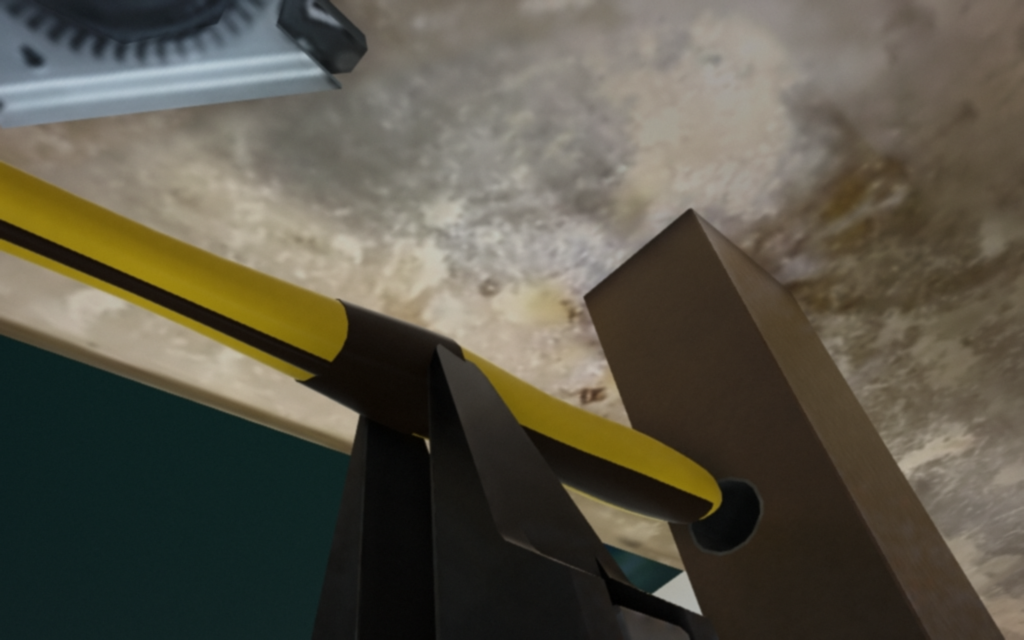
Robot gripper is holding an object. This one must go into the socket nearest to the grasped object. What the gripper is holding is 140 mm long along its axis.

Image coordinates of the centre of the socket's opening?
(724, 515)
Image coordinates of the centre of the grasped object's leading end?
(708, 504)
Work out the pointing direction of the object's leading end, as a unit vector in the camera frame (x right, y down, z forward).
[0.62, 0.34, 0.70]
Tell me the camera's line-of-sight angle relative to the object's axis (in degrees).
29°
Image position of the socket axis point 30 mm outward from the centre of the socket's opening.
(610, 458)
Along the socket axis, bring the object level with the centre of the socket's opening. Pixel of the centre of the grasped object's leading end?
(726, 514)
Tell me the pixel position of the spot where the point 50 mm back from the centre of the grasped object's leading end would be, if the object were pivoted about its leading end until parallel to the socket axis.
(485, 394)
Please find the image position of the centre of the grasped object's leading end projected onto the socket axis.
(706, 506)
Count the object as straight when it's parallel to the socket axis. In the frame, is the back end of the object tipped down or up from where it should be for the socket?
down
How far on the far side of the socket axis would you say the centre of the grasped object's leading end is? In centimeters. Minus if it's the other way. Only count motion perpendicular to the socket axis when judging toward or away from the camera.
-0.01
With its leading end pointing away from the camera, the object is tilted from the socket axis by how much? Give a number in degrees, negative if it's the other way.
8
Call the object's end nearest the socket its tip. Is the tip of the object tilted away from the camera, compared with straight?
Yes
